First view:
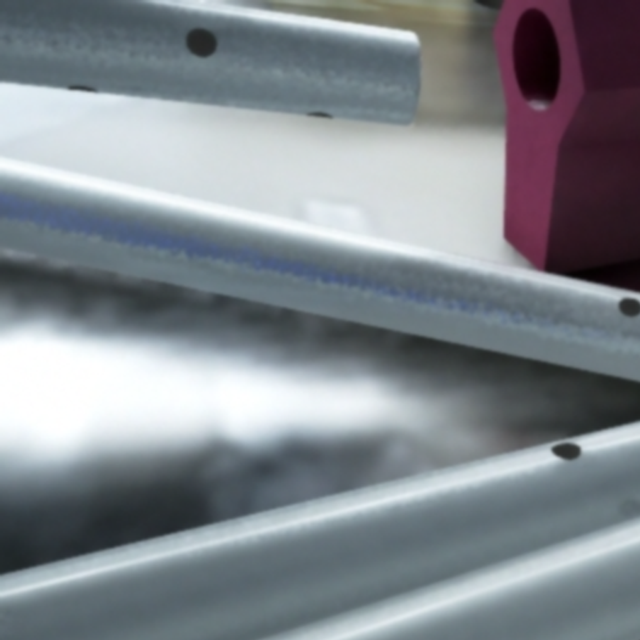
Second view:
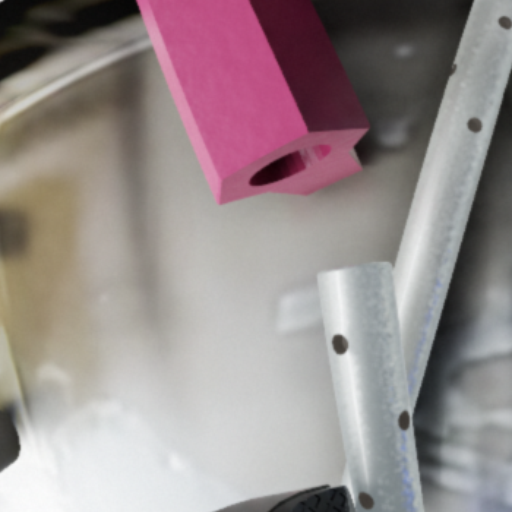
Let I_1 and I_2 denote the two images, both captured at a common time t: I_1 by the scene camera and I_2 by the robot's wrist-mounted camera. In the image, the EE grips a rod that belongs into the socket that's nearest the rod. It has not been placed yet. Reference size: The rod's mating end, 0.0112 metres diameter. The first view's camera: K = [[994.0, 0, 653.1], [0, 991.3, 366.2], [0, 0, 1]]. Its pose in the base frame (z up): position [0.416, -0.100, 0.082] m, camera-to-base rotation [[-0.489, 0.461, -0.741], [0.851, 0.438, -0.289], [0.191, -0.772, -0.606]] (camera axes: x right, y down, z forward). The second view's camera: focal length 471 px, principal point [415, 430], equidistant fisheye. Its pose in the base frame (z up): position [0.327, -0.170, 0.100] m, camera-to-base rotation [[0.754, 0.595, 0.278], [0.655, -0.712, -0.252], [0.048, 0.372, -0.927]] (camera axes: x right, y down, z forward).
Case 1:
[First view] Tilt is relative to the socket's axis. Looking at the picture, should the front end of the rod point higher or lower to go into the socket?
higher
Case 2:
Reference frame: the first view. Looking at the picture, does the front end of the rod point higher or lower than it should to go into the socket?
lower
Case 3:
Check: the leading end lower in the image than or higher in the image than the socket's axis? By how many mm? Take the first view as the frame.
lower, 1.5 mm
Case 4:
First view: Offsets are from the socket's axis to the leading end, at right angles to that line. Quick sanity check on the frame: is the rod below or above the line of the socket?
Below
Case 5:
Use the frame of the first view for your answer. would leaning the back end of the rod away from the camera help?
no
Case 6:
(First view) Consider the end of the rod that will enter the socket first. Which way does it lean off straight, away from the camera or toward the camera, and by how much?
Toward the camera, 12°
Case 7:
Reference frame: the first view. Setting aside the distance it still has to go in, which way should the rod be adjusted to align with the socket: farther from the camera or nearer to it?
Farther
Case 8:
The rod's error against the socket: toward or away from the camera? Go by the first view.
Toward
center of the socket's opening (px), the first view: [535, 60]
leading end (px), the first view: [413, 80]
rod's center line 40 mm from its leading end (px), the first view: [31, 31]
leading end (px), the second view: [354, 266]
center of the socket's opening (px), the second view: [290, 165]
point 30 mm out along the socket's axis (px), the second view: [370, 345]
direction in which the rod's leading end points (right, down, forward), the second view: [-0.12, -0.95, -0.30]
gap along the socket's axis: 18.1 mm
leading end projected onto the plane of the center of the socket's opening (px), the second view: [306, 159]
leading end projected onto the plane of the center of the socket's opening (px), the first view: [544, 71]
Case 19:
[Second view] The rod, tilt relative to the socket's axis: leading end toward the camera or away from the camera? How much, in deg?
away, 3 degrees
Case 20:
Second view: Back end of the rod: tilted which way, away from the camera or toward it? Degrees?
Toward the camera, 3°
